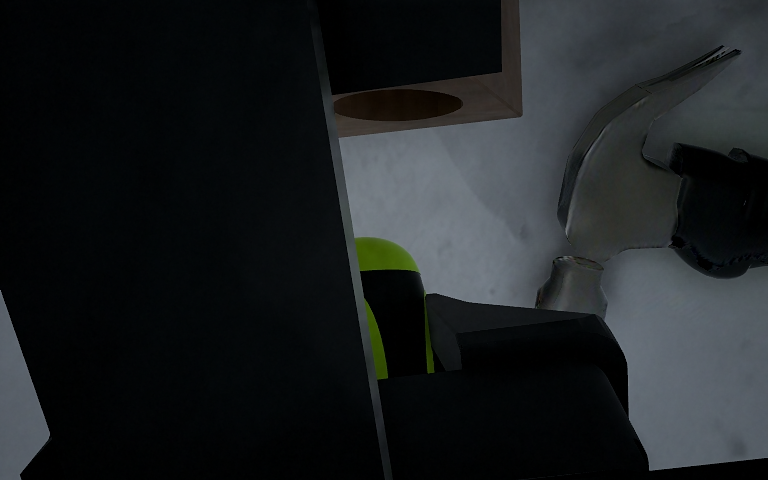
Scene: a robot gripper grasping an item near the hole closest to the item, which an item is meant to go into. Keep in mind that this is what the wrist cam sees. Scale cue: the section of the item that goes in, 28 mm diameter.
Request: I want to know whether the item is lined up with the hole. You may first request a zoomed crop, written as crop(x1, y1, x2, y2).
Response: crop(200, 0, 520, 320)
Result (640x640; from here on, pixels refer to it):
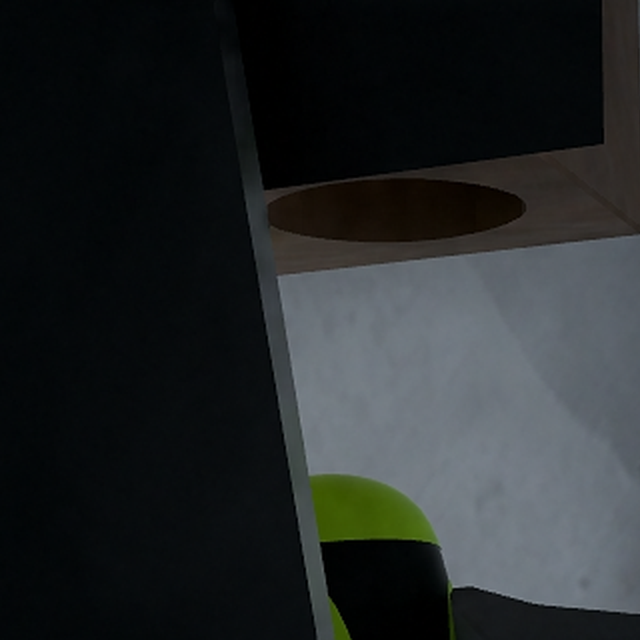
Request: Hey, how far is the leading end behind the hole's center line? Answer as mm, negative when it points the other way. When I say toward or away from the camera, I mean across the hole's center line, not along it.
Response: 4.0
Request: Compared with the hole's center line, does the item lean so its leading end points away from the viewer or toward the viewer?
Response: away
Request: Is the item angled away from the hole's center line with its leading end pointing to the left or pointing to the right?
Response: left
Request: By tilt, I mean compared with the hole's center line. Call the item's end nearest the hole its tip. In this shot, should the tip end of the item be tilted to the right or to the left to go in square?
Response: It should be tilted to the right.
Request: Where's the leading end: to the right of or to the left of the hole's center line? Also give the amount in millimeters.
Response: left, 8.9 mm
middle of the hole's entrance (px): (393, 213)
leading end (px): (318, 476)
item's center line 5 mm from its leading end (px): (322, 520)
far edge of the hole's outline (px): (390, 242)
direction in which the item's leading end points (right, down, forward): [-0.10, -0.98, 0.20]
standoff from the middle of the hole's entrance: 28.7 mm
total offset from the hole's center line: 9.7 mm
